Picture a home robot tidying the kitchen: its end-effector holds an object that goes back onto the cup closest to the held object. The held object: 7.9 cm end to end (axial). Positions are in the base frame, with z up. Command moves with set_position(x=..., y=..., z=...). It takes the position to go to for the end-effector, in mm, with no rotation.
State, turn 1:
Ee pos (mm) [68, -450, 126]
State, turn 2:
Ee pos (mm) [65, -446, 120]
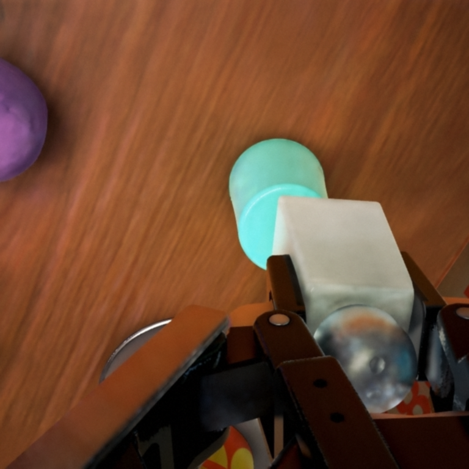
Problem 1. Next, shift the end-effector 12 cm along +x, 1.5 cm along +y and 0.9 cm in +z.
set_position(x=185, y=-431, z=129)
